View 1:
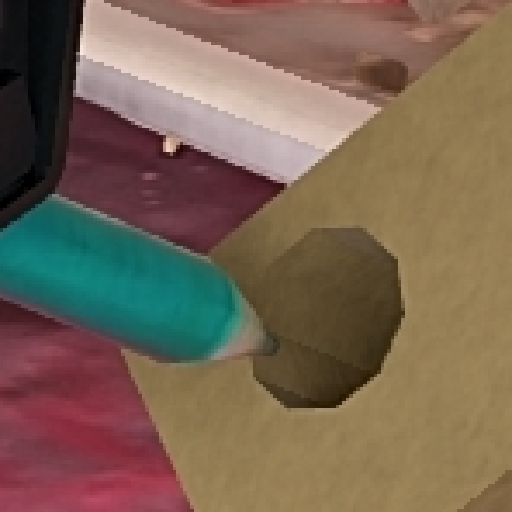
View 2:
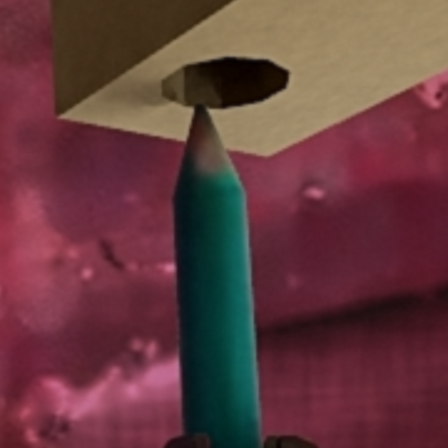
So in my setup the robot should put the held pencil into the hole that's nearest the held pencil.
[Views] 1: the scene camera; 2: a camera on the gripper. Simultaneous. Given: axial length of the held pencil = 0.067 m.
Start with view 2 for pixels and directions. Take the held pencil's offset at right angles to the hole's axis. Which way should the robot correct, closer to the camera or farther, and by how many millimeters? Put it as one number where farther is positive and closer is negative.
-2.9 mm

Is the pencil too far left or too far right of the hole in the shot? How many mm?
Left, 2.4 mm
